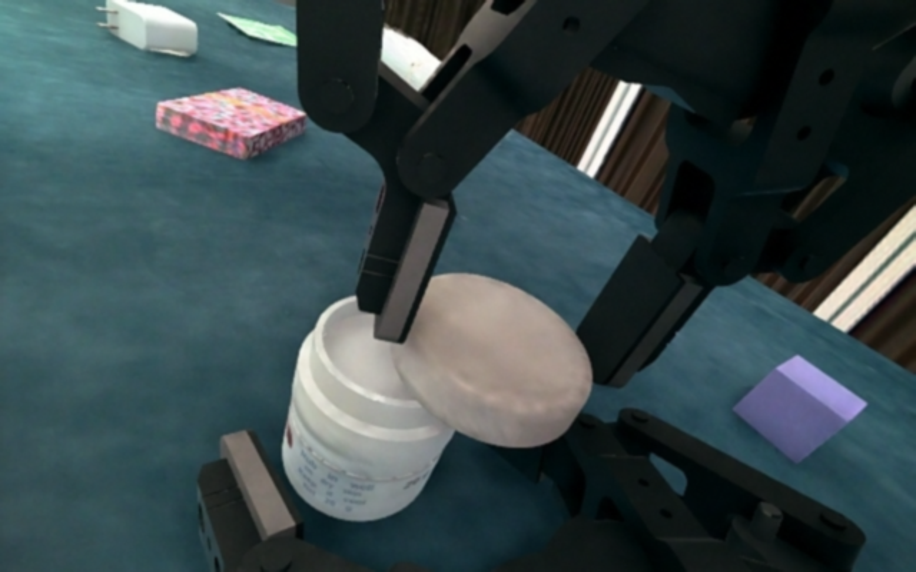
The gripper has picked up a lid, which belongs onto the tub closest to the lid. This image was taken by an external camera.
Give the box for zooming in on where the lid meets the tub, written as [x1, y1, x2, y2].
[180, 12, 740, 572]
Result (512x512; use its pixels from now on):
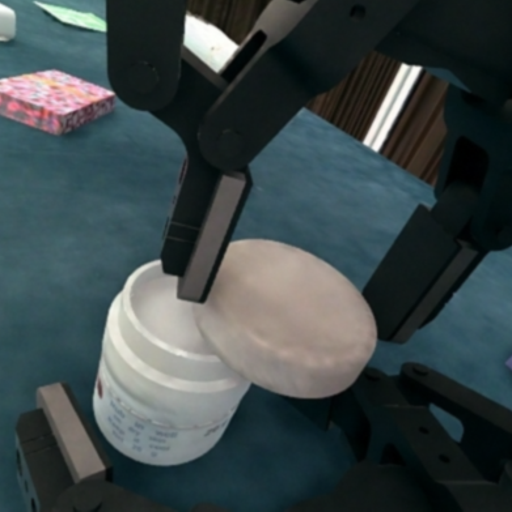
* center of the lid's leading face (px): (279, 320)
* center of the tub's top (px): (198, 302)
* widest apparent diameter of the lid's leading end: 185 px
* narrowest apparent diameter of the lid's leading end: 115 px
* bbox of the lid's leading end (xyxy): [191, 263, 362, 399]
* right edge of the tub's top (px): (266, 332)
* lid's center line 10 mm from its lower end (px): (292, 296)
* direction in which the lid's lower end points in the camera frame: [-0.34, 0.79, 0.51]
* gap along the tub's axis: 1.8 mm
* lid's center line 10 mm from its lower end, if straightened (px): (291, 296)
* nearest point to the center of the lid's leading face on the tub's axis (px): (200, 298)
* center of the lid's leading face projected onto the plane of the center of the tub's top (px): (277, 324)

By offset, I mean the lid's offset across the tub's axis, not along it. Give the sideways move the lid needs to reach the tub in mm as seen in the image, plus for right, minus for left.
-24.4 mm

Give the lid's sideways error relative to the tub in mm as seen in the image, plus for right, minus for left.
+24.4 mm
